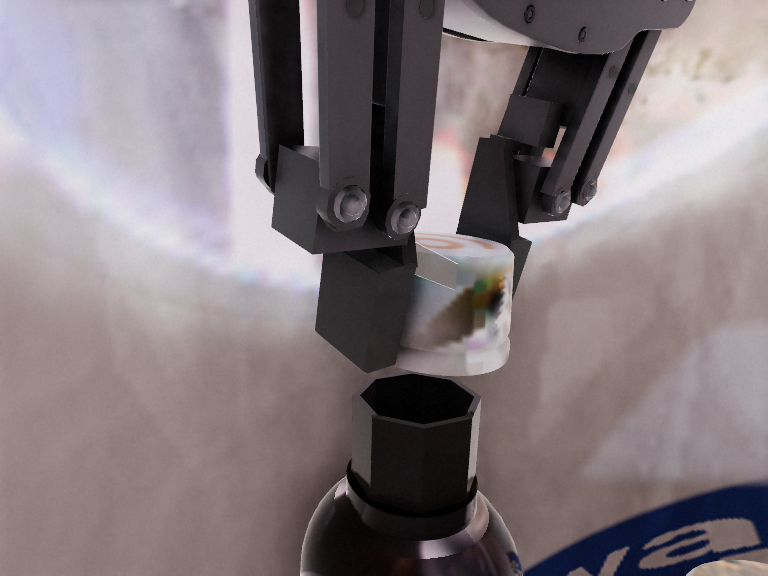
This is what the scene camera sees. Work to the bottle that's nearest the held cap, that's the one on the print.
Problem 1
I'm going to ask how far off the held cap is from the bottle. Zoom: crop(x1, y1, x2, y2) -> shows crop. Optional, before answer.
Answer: crop(310, 200, 600, 490)
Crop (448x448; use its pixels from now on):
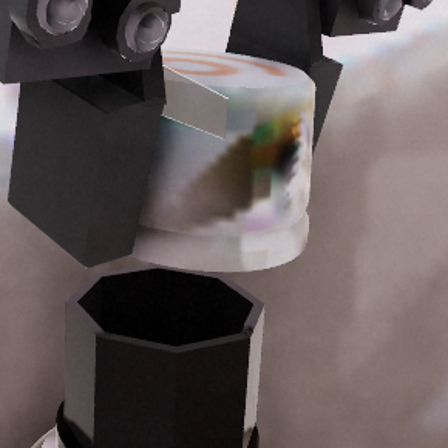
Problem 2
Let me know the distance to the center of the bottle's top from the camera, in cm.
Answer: 10.7 cm
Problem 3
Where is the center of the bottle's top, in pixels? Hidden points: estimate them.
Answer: (166, 302)
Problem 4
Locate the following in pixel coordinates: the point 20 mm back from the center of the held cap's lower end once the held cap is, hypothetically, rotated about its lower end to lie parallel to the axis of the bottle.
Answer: (192, 71)
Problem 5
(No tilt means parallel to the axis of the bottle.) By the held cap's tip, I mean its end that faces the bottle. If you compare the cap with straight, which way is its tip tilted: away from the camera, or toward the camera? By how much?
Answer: Away from the camera, 2 degrees
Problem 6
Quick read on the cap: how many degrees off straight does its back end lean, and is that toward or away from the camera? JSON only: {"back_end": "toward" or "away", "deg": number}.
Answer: {"back_end": "toward", "deg": 2}
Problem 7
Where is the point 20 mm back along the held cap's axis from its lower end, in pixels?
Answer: (199, 73)
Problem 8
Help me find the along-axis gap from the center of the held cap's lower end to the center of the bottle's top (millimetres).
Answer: 10.5 mm
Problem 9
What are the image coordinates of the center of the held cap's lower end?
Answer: (185, 221)
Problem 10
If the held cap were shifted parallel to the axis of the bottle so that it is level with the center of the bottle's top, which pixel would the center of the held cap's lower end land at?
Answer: (181, 295)
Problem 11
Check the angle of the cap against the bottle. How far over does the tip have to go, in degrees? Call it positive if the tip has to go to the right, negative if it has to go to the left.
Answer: +2°
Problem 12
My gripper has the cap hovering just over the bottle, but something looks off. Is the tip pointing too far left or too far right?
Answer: Too far left.
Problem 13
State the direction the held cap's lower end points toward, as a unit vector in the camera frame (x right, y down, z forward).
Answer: [-0.06, 0.96, 0.26]
